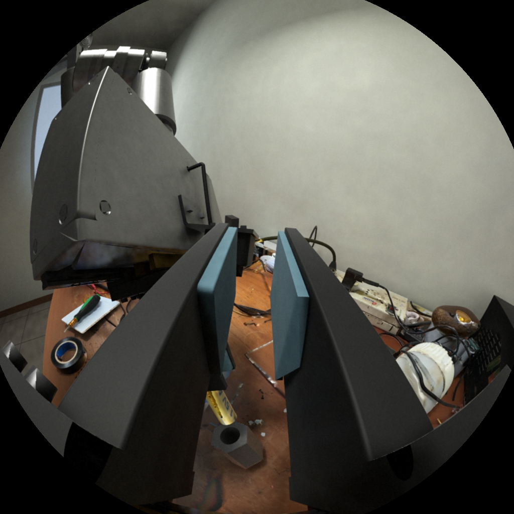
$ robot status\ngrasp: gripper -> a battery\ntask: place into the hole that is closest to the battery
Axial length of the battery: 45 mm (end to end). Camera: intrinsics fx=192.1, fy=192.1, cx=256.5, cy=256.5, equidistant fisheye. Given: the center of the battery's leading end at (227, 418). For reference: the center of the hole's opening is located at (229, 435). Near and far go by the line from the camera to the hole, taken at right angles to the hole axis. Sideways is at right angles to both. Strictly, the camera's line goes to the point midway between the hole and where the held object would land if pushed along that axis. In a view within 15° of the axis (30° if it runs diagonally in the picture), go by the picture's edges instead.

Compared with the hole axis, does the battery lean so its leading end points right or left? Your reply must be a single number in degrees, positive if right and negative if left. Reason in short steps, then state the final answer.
Leading end at (227, 418)
20 mm back along its center line: (217, 400)
If it were straight, that would be at (216, 404)
The difference has a component of 3.0 px right
At about 1.39 px/mm, that's 3.0 / 1.39 = 2.2 mm
Its tail end leans asin(2.2 / 20) = 6° that way, so its leading end points left
=> -6
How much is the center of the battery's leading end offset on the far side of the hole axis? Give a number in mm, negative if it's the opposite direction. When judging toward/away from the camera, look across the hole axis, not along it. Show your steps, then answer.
Leading end at (227, 418), hole at (229, 435)
Gap along the axis ≈ 28.2 mm
Pushed straight in, it lands at (241, 434)
Its miss has a component of 6.3 px toward the camera
Scale that way ≈ 0.94 px/mm
Offset = 6.3 / 0.94 = 6.7 mm
=> -6.7
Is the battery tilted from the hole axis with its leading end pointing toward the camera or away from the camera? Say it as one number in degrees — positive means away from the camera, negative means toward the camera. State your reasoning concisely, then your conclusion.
If it were straight, the battery would be seen about 40° from end-on
It's seen about 50° from end-on
Its tail end leans 50 - 40 = 10° away from the camera, so its leading end points toward the camera
=> -10
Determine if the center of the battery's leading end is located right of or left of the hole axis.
right
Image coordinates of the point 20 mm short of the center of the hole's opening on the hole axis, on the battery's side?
(219, 424)
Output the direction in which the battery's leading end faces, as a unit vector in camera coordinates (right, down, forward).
[0.31, 0.95, -0.03]
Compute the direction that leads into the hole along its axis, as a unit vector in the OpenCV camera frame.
[0.30, 0.94, 0.16]
